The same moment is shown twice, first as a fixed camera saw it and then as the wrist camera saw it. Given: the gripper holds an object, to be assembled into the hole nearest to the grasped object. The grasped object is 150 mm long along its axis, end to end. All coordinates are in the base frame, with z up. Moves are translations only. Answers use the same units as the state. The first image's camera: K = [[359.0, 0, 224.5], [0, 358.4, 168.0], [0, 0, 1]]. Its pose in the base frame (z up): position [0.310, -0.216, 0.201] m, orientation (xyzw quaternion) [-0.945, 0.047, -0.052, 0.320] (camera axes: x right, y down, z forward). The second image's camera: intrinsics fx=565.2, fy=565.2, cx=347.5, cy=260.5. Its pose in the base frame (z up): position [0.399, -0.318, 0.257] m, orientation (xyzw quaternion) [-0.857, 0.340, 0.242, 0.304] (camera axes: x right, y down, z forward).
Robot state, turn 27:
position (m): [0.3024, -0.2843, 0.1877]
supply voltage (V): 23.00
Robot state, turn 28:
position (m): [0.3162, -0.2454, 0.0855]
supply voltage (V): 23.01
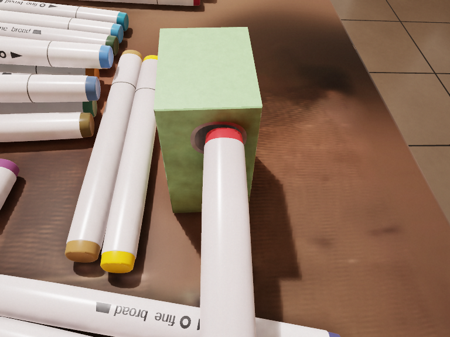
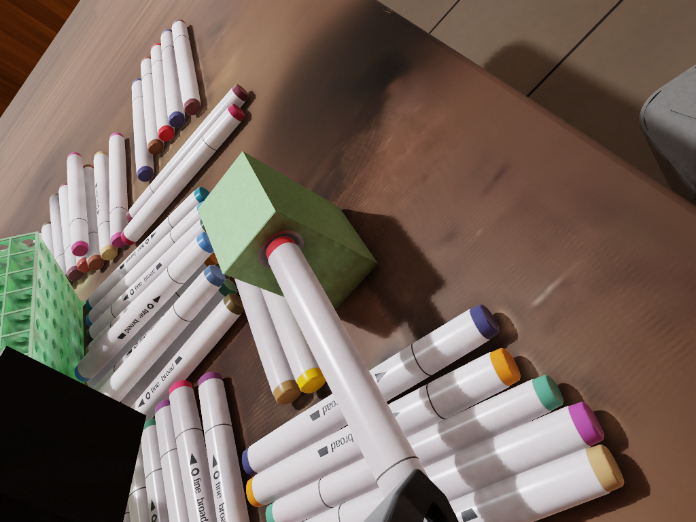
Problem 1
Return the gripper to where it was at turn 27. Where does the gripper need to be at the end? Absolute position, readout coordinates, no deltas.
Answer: [0.3024, -0.2843, 0.1877]
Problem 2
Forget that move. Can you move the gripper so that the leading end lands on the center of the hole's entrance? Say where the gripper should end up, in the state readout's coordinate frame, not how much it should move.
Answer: [0.3146, -0.2435, 0.0819]
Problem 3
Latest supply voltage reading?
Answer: 23.01 V
